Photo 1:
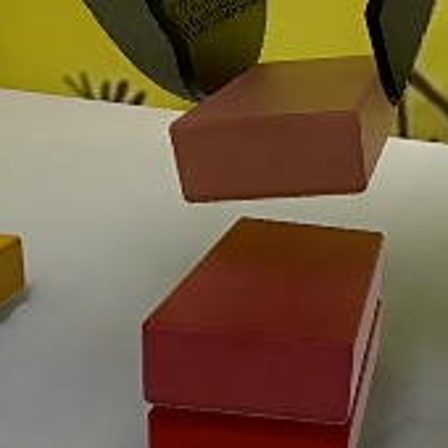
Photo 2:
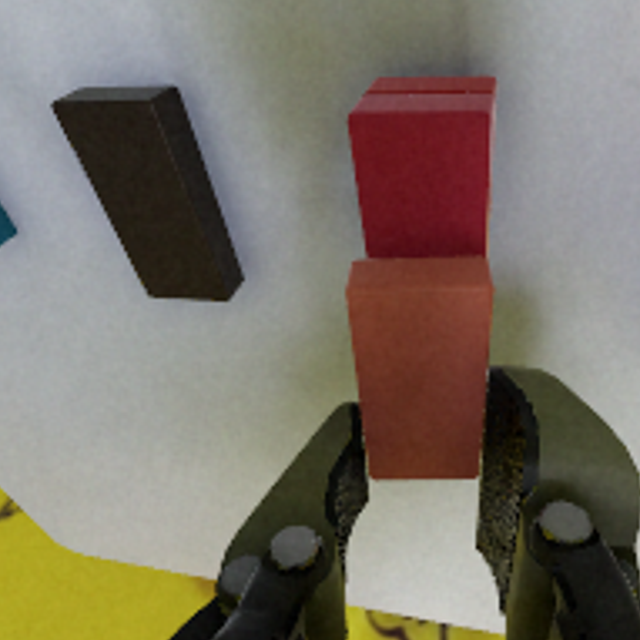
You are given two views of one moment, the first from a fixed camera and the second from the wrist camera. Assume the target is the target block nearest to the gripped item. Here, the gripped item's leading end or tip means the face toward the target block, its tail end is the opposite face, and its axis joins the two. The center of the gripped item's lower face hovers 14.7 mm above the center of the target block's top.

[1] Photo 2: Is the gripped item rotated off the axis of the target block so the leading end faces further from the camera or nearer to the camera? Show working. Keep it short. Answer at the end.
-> If it were straight, the gripped item would be seen about 45° from end-on
It's seen about 39° from end-on
Its tail end leans 45 - 39 = 6° nearer to the camera, so its leading end points further from the camera
Answer: further

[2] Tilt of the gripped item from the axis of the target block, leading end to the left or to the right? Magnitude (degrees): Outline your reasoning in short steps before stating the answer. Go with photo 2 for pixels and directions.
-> Leading end at x=421, y=364
10 mm back along its center line: x=421, y=392
If it were straight, that would be at x=414, y=394
The difference has a component of 6.6 px to the right
At about 4.27 px/mm, that's 6.6 / 4.27 = 1.5 mm
Its tail end leans asin(1.5 / 10) = 9° that way, so its leading end points to the left
Answer: left, 9°

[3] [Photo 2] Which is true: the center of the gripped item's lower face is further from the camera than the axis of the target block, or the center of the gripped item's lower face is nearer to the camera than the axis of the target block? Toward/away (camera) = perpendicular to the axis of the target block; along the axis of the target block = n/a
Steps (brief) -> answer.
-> Photo 2: leading end at x=421, y=364, target block at x=423, y=247
Photo 1: leading end at x=307, y=152, target block at x=285, y=267
Let g be the gap along the axis, d the offset away from photo 2's camera, and s the offset to the right in photo 2
s ≈ 6.9 mm
In photo 2 it looks 27.2 mm out along the axis: 0.54 g + 0.84 d - 0.04 s = 27.2
In photo 1 it looks 21.5 mm out along the axis: 0.95 g + 0.29 d + 0.13 s = 21.5
Solving: g = 14.6 mm, d = 23.3 mm
Answer: further

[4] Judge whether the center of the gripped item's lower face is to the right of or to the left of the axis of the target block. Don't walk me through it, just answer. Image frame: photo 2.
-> right
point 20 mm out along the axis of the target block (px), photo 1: x=290, y=147
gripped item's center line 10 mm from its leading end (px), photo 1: x=300, y=97
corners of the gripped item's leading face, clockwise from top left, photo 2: x=349, y=257, x=488, y=253, x=475, y=445, x=372, y=446
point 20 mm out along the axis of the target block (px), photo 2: x=408, y=297
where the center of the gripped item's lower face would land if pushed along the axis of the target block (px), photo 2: x=430, y=327
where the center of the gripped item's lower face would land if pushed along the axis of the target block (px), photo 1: x=304, y=229
